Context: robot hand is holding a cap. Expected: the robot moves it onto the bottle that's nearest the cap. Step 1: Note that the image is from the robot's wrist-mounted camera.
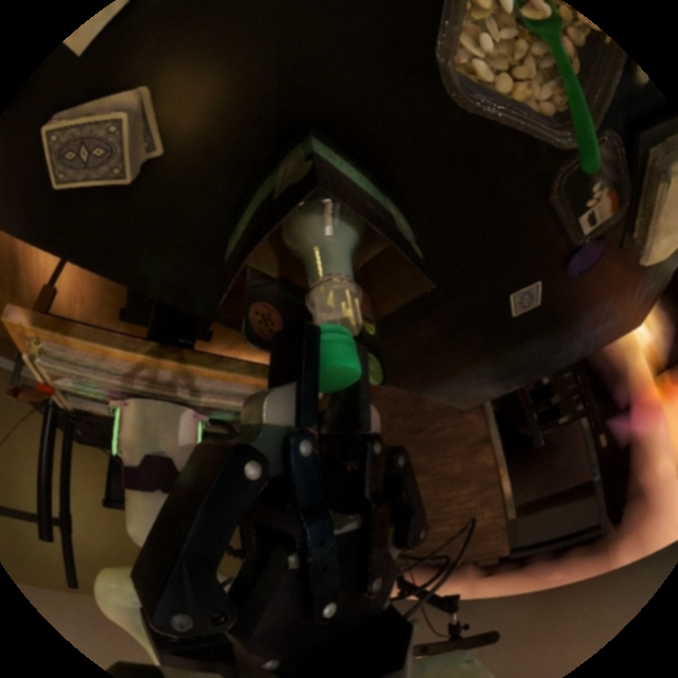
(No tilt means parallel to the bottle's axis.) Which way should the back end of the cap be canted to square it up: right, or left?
It should be canted left.

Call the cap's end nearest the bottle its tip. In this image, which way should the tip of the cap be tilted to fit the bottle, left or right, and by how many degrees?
Right, 4 degrees

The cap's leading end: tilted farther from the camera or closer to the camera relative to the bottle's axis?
Farther

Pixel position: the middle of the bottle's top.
(338, 329)

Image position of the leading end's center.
(322, 342)

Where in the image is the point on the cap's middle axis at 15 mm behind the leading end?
(328, 374)

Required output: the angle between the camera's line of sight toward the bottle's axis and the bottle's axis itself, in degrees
58°

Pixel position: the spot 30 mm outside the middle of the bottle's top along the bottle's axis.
(349, 396)

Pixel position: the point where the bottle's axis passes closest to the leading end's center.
(340, 339)

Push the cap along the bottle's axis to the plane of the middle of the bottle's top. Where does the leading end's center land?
(321, 331)

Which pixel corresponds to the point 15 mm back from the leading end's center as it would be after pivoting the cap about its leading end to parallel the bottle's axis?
(326, 375)
